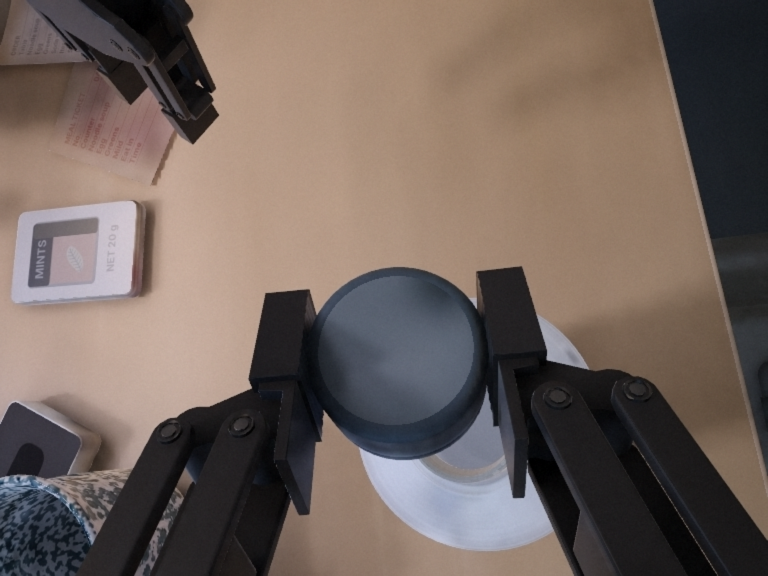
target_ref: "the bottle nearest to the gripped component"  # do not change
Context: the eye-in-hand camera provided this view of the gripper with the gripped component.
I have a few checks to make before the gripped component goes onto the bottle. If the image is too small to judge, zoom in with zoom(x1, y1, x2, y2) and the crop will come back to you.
zoom(320, 246, 650, 576)
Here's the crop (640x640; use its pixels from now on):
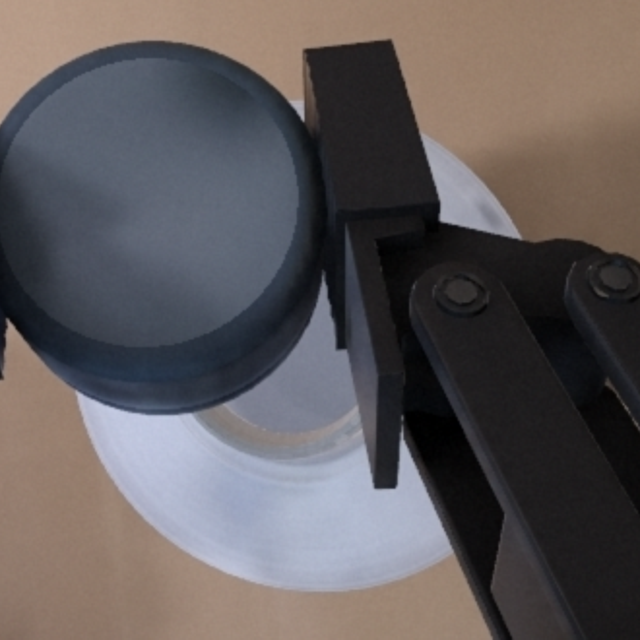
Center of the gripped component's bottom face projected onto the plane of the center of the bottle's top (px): [191, 261]
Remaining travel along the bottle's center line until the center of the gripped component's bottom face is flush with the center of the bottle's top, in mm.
Can't tell exactly from nearly end-on: about 11 to 25 mm. A side view would help.
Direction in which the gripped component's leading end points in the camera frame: [0.12, 0.41, 0.90]
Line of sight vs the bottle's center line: 5°
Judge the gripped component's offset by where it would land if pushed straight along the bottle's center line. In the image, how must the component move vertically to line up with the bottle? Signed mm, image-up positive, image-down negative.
-8.7 mm
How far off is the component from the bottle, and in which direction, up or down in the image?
8.7 mm up
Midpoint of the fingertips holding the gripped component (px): [149, 144]
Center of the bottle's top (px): [276, 341]
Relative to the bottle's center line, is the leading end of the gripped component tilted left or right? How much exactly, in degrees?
5° left
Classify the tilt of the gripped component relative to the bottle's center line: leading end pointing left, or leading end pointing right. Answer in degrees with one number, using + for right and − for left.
-5
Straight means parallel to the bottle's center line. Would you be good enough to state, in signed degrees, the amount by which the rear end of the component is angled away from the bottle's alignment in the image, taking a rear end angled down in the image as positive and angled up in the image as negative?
-13°
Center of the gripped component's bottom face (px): [163, 253]
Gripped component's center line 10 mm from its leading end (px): [153, 222]
